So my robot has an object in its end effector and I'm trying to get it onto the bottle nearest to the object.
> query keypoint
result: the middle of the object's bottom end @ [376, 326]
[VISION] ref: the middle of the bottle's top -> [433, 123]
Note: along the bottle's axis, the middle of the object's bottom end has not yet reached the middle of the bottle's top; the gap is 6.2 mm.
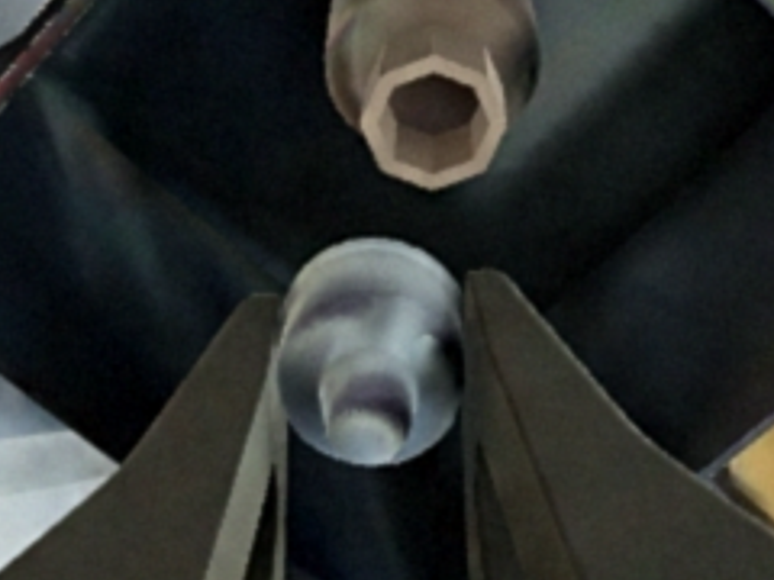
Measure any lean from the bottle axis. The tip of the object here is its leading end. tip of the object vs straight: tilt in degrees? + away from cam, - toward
+11°

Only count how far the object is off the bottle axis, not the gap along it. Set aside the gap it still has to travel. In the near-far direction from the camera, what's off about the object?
It's too far from the camera.

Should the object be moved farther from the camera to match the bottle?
No

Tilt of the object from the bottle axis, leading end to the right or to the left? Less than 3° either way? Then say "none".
none

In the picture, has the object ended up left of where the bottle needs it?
Yes

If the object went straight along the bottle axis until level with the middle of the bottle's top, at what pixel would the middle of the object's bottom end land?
[379, 290]

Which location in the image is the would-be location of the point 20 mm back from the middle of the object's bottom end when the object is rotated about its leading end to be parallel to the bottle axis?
[363, 465]

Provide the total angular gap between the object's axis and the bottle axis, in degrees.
11°
